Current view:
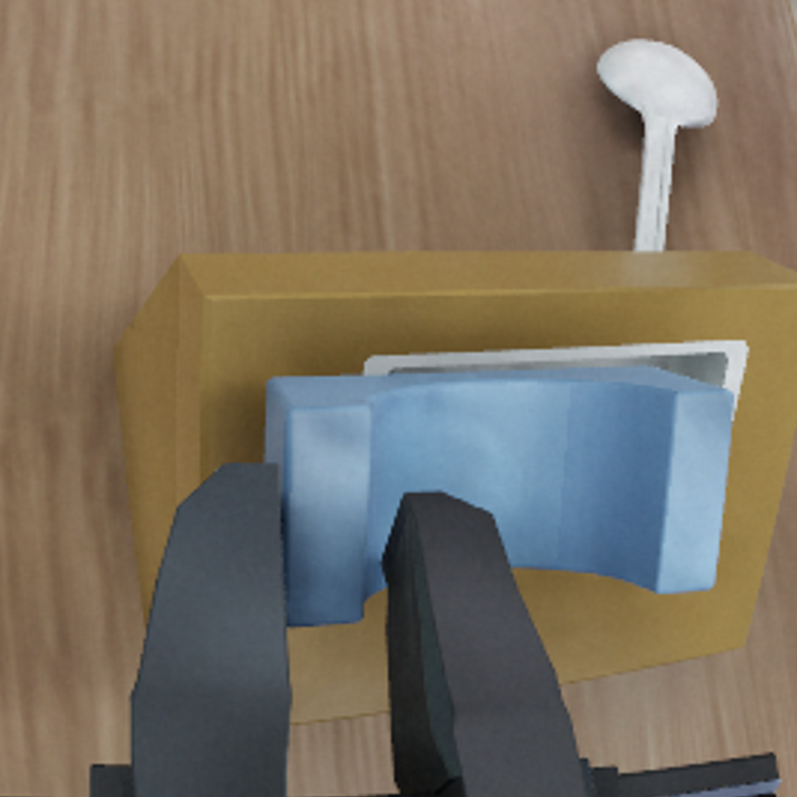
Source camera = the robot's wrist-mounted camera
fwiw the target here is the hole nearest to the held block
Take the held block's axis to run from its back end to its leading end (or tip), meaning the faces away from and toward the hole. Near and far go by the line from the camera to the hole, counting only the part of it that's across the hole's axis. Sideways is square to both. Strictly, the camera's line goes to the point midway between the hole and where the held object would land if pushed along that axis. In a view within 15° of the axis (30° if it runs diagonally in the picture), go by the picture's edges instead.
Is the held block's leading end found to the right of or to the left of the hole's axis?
left
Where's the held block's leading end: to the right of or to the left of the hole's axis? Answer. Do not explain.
left
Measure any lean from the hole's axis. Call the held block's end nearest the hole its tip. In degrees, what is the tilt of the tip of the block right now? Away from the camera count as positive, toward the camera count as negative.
+13.2°
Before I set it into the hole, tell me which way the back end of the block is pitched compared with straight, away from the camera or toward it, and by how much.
Toward the camera by 13.2°
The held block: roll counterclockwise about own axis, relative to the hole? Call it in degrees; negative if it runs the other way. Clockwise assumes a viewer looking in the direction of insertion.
1.2
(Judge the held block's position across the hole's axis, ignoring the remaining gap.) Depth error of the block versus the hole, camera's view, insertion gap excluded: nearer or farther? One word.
nearer
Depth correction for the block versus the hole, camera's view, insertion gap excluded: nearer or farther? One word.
farther
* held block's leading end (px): (461, 462)
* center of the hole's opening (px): (557, 452)
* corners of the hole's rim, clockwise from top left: (381, 368), (729, 351), (698, 517), (366, 557)
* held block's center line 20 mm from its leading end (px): (499, 496)
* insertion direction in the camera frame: [-0.32, -0.28, 0.90]
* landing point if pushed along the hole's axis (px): (433, 431)
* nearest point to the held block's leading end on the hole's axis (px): (590, 482)
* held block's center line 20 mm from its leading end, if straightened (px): (514, 521)
